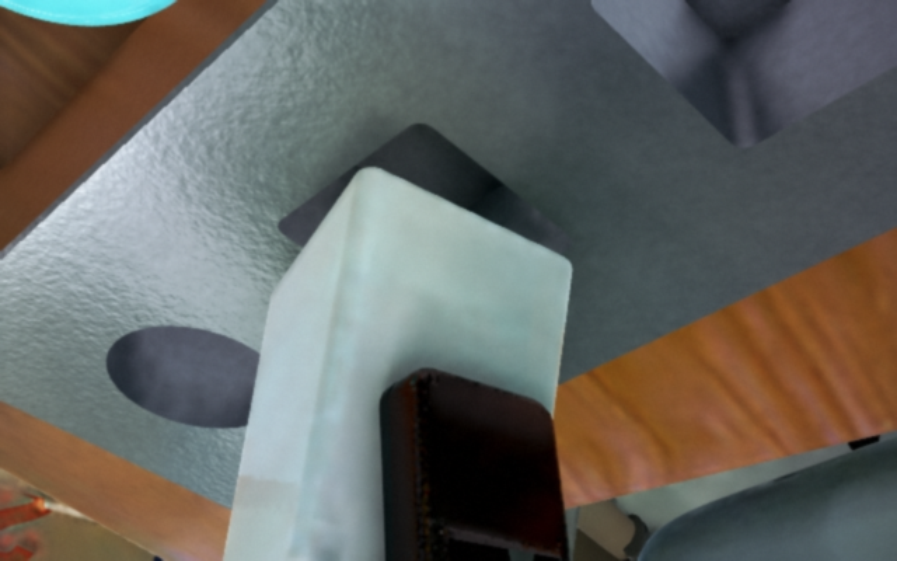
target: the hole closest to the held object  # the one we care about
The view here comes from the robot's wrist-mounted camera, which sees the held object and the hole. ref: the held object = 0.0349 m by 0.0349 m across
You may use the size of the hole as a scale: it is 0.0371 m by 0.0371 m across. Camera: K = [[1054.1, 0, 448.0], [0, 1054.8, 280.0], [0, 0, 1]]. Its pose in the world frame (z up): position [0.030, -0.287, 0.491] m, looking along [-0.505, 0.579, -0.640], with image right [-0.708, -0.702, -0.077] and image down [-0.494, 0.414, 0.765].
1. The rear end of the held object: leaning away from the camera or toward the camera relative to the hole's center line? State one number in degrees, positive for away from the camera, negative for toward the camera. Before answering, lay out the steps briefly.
If it were straight, the held object would be seen about 50° from end-on
It's seen about 49° from end-on
Its rear end leans 50 - 49 = 1° toward the camera, so its leading end points away from the camera
Answer: -1
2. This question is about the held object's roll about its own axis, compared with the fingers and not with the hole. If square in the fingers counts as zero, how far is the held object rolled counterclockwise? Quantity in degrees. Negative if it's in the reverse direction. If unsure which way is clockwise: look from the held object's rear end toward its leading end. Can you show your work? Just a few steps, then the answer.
Across its leading end, its midline runs from (312, 231) to (514, 321)
Square in the fingers, that would run from (321, 221) to (505, 329)
So it's rolled about 8° counterclockwise
Answer: 8
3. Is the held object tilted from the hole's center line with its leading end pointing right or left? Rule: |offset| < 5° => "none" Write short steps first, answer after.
Leading end at (417, 277)
30 mm back along its center line: (390, 446)
If it were straight, that would be at (395, 450)
The difference has a component of 5.2 px left
At about 7.54 px/mm, that's 5.2 / 7.54 = 0.7 mm
Its rear end leans asin(0.7 / 30) = 1° that way, so its leading end points right
Answer: none
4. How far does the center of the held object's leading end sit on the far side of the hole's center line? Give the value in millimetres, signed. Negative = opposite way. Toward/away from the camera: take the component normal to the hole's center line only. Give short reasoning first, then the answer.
Leading end at (417, 277), hole at (424, 235)
Gap along the axis ≈ 18.3 mm
Pushed straight in, it lands at (428, 191)
Its miss has a component of 43.6 px toward the camera
Scale that way ≈ 4.13 px/mm
Offset = 43.6 / 4.13 = 10.6 mm
Answer: -10.6
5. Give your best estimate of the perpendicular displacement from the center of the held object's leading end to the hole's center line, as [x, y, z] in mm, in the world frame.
[-6.8, 8.1, 0.0]
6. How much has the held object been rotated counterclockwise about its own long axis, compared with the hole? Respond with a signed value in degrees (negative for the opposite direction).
15
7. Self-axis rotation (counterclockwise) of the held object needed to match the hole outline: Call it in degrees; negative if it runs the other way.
-15
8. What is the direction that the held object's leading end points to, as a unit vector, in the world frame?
[-0.04, 0.01, -1.00]
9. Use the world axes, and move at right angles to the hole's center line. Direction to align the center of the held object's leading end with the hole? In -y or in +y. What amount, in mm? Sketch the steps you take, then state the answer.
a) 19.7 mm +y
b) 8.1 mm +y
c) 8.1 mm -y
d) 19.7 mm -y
Move right ≈ 0.2 mm, along [-0.78, -0.63, 0.00]
Move away from the camera ≈ 10.5 mm, along [-0.63, 0.78, 0.00]
y: 0.2 × -0.63 + 10.5 × 0.78 = 8.1 mm
Answer: b
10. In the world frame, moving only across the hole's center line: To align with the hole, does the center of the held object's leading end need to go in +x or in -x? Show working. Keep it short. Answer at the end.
Move right ≈ 0.2 mm, along [-0.78, -0.63, 0.00]
Move away from the camera ≈ 10.5 mm, along [-0.63, 0.78, 0.00]
x: 0.2 × -0.78 + 10.5 × -0.63 = -6.8 mm
Answer: -x
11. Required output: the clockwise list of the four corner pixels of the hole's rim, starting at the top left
(271, 226), (420, 117), (579, 243), (427, 329)
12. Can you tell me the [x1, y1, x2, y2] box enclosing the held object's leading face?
[268, 156, 579, 375]
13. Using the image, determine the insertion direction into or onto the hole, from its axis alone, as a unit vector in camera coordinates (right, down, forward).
[0.08, -0.76, 0.64]
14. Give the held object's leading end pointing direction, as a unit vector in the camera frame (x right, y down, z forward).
[0.10, -0.74, 0.66]
